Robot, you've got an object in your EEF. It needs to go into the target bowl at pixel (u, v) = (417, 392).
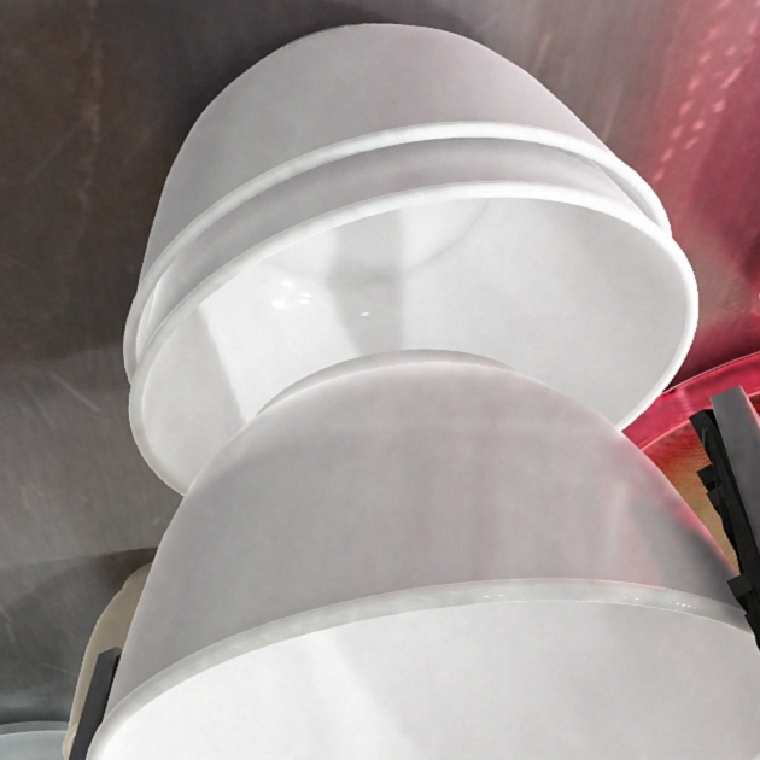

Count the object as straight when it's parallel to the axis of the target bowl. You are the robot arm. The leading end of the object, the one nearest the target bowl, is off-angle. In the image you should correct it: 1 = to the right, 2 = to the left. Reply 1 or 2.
2
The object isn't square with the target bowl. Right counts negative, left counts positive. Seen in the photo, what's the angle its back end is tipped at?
4°
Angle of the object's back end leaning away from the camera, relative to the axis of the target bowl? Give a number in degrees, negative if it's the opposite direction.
-5
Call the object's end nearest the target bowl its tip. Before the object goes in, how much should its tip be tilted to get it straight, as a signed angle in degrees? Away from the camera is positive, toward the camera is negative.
-5°
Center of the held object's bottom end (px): (397, 452)
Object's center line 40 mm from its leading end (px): (435, 694)
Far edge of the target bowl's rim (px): (445, 510)
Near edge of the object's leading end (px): (370, 352)
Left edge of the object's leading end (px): (241, 482)
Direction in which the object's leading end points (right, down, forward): [-0.08, -0.77, 0.63]
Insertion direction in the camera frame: [-0.17, -0.81, 0.56]
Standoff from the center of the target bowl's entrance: 10 mm
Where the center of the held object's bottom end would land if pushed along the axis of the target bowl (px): (384, 401)
